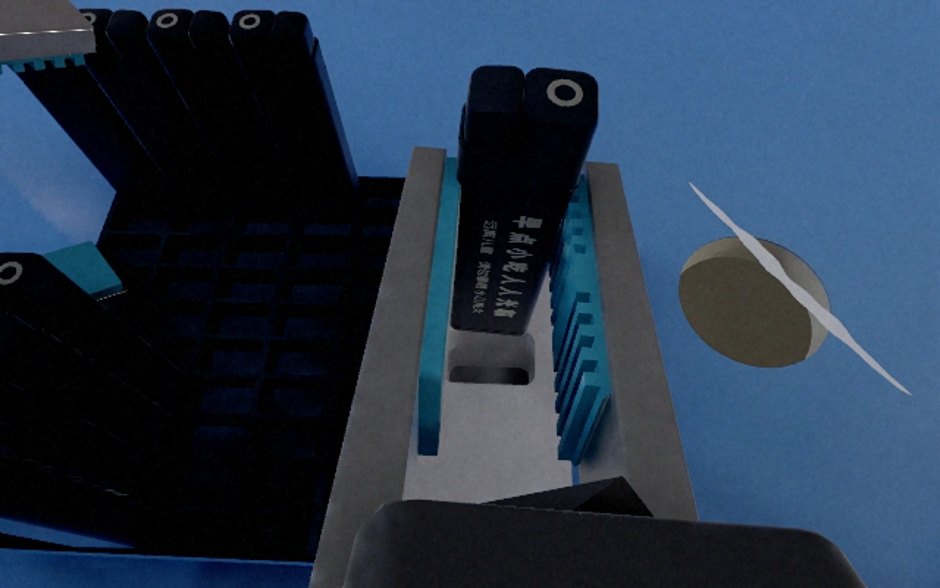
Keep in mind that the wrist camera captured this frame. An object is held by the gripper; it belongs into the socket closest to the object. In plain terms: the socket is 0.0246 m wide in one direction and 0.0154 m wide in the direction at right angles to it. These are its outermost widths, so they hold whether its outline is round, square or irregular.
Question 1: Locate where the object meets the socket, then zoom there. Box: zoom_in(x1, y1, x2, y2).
zoom_in(340, 100, 650, 410)
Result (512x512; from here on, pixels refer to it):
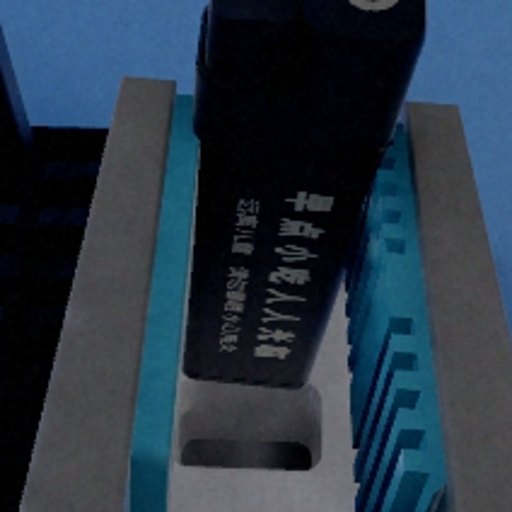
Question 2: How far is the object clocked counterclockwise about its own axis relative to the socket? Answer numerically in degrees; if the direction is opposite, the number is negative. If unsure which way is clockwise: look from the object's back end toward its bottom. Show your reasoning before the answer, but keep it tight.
Across its bottom, its midline runs from (181, 348) to (309, 362)
Matched to the socket, that would run from (181, 350) to (310, 359)
So it's rolled about 2° clockwise
Final answer: -2
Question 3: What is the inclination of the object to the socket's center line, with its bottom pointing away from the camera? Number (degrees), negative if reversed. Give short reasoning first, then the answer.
Bottom at (245, 355)
50 mm back along its center line: (280, 169)
If it were straight, that would be at (247, 159)
The difference has a component of 9.3 px towards the camera
At about 7.28 px/mm, that's 9.3 / 7.28 = 1.3 mm
Its back end leans asin(1.3 / 50) = 1° that way, so its bottom points away from the camera
Final answer: 1
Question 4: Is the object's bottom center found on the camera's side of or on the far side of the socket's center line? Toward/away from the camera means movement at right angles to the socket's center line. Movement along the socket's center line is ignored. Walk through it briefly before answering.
Bottom at (245, 355), socket at (246, 423)
Gap along the axis ≈ 11.6 mm
Pushed straight in, it lands at (245, 386)
Its miss has a component of 37.7 px away from the camera
Scale that way ≈ 5.65 px/mm
Offset = 37.7 / 5.65 = 6.7 mm
Final answer: Far side
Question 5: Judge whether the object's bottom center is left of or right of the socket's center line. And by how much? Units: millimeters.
0.2 mm left
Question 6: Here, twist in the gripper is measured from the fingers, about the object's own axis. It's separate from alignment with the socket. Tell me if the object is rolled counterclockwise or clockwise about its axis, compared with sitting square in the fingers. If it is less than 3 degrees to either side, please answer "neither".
neither
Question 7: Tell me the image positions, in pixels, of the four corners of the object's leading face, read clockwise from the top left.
(185, 317), (311, 330), (308, 394), (177, 380)
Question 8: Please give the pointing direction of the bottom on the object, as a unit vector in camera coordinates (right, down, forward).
[-0.05, 0.44, 0.89]
